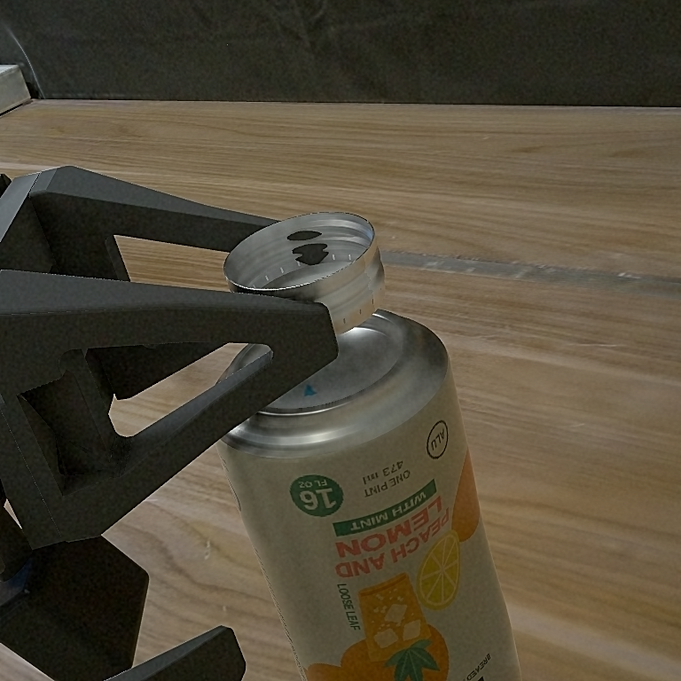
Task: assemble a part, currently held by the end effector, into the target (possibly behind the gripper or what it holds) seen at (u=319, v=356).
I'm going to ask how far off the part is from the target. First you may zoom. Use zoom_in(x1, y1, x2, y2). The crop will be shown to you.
zoom_in(200, 190, 540, 530)
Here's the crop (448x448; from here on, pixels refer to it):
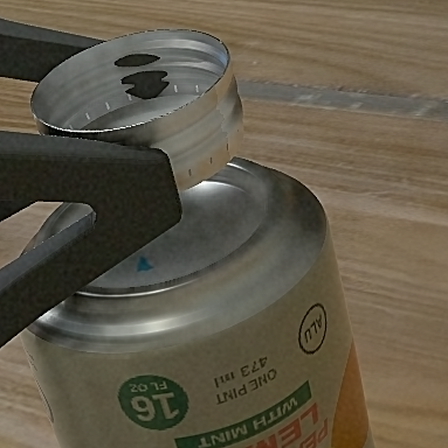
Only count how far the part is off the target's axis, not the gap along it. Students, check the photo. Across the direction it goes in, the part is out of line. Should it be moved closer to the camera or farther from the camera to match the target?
Farther
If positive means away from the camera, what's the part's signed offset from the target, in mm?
-0.9 mm
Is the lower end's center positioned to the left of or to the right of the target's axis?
Right
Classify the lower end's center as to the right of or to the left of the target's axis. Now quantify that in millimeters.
2.6 mm right
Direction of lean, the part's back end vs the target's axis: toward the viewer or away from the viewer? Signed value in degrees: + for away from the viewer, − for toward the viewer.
-1
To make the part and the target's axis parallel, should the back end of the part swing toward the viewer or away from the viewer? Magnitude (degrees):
1 degree away
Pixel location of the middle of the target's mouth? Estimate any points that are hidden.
(156, 219)
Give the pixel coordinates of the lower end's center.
(151, 153)
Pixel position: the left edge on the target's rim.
(48, 250)
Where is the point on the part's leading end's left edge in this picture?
(58, 180)
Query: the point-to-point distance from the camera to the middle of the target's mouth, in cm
28.9 cm
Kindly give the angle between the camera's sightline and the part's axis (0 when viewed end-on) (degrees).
61
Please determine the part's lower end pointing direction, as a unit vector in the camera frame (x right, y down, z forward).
[0.23, 0.83, 0.51]
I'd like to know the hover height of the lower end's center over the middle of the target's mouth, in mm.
14.9
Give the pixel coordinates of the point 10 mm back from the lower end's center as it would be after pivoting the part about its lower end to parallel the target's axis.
(138, 109)
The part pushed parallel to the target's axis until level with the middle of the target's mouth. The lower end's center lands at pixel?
(169, 217)
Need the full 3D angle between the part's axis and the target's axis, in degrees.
1
